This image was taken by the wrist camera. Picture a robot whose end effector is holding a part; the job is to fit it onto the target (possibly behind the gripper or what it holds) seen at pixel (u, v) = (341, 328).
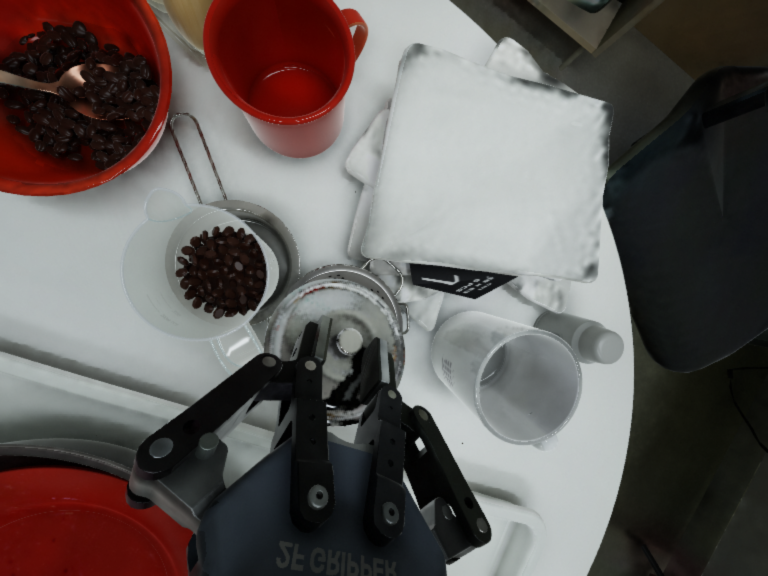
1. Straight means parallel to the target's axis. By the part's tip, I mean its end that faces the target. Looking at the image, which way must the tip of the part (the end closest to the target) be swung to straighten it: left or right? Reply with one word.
right

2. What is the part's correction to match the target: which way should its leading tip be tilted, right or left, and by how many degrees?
Right, 18 degrees

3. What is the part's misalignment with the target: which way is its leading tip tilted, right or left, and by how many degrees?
Left, 18 degrees

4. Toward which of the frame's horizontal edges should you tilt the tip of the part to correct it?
Toward the top edge

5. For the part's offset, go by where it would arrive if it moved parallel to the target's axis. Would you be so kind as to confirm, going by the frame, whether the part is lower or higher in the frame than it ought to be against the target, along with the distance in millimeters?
Lower, 4.6 mm

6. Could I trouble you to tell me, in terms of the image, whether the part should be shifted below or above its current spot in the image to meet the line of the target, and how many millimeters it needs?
Above, 4.6 mm
